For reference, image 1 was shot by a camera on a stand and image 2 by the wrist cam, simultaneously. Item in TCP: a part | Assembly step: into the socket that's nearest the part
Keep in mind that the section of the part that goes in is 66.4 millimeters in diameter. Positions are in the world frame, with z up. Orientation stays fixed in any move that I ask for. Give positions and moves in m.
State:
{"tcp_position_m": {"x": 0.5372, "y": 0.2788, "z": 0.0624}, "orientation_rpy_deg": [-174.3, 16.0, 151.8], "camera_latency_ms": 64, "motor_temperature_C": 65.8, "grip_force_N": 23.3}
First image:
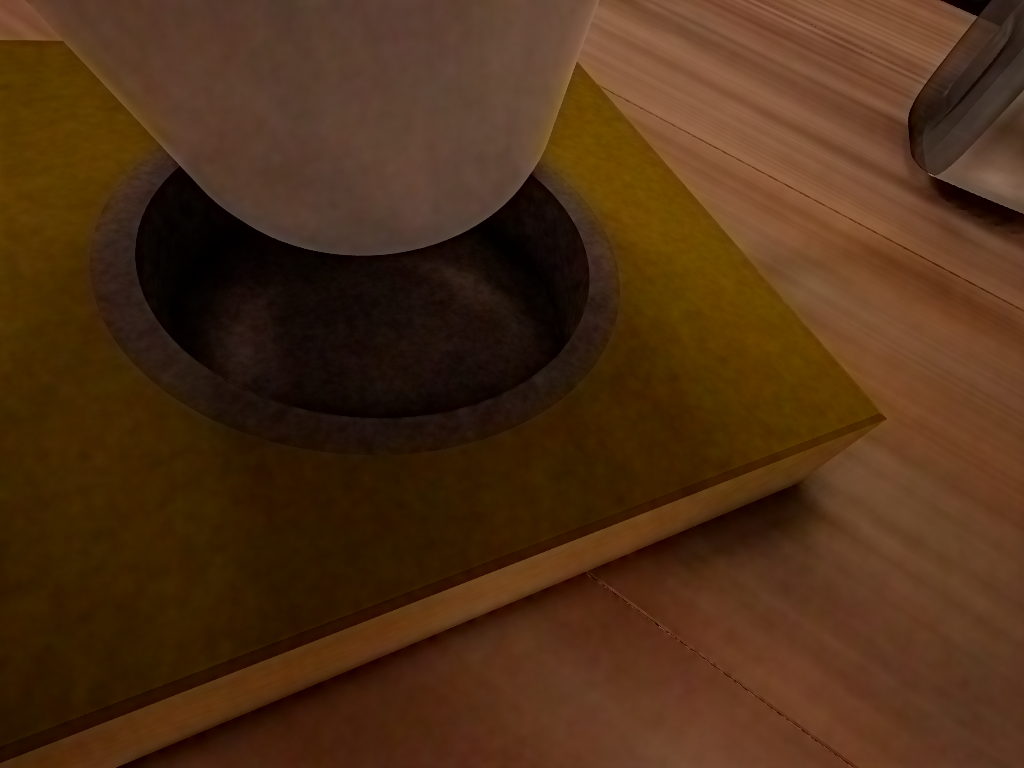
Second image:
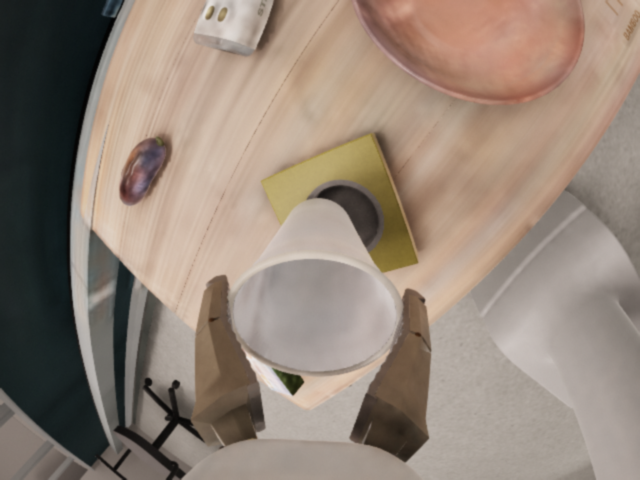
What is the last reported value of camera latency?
64 ms

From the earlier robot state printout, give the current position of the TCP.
{"x": 0.5372, "y": 0.2788, "z": 0.0624}
